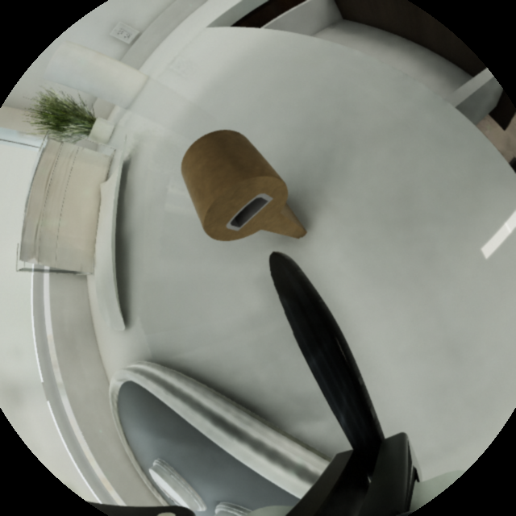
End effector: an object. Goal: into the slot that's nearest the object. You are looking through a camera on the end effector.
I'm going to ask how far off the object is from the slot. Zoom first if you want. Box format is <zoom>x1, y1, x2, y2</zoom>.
<zoom>200, 150, 420, 370</zoom>
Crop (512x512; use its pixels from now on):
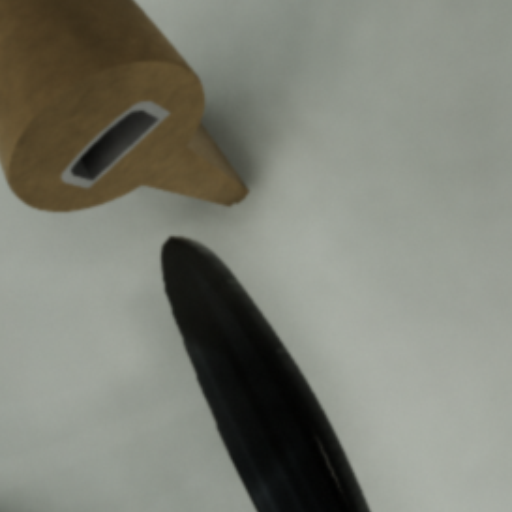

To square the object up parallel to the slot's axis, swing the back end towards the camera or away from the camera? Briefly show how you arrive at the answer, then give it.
If it were straight, the object would be seen about 70° from end-on
It's seen about 68° from end-on
Its back end leans 70 - 68 = 2° towards the camera, so its leading end points away from the camera
Answer: away

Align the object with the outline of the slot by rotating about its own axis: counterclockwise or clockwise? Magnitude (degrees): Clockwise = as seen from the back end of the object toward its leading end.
clockwise, 10°

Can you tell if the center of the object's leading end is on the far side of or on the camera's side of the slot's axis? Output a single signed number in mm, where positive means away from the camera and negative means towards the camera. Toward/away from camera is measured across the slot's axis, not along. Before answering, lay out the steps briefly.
Leading end at (170, 239), slot at (111, 145)
Gap along the axis ≈ 11.8 mm
Pushed straight in, it lands at (130, 171)
Its miss has a component of 31.6 px away from the camera
Scale that way ≈ 3.91 px/mm
Offset = 31.6 / 3.91 = 8.1 mm
Answer: 8.1

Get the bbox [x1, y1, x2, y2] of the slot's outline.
[72, 110, 159, 180]

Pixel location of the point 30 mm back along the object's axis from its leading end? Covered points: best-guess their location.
(283, 450)

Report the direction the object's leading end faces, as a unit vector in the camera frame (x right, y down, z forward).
[-0.42, -0.82, 0.38]

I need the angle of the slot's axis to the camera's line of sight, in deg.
57°

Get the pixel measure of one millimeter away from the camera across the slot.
4.4
